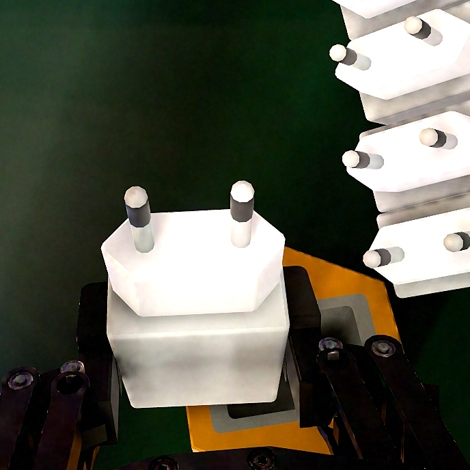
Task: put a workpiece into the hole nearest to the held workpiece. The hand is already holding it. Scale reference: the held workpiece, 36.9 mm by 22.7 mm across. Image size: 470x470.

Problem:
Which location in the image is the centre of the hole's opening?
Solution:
[292, 360]
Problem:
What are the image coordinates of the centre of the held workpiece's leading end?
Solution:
[201, 361]
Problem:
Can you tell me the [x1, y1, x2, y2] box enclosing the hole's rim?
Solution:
[213, 304, 375, 419]
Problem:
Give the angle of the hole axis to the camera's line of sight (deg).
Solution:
12 deg
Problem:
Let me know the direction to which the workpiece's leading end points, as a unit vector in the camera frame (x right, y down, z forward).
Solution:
[0.05, 0.60, 0.80]
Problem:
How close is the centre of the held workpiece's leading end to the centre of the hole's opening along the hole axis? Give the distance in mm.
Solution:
Hard to tell when looking along the axis: roughly 0 to 17 mm. A side view would help.
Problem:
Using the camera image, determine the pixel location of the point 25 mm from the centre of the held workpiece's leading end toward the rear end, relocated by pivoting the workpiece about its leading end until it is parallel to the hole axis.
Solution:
[199, 340]
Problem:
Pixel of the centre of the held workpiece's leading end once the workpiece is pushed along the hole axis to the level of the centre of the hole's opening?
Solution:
[201, 364]
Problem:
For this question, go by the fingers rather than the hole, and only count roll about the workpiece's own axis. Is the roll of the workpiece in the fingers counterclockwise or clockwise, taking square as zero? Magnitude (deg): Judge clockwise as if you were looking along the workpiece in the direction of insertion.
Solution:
Clockwise, 3 deg
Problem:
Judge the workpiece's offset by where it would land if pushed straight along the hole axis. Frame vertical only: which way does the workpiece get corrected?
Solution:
Toward the top
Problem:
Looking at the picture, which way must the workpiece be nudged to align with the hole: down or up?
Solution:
Up
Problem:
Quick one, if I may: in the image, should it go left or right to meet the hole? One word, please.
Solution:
right
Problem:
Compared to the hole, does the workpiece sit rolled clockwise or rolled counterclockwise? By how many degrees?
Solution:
Clockwise, 6 deg
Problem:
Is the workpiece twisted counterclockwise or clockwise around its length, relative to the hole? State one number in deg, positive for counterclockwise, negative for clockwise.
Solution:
-6
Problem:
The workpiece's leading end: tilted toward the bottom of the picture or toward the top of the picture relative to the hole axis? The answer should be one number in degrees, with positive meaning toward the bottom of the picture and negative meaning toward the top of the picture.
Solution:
8
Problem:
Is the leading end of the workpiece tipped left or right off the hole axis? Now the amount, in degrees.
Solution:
0 deg
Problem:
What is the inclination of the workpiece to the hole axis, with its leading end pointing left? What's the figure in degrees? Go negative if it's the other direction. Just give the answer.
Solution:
0
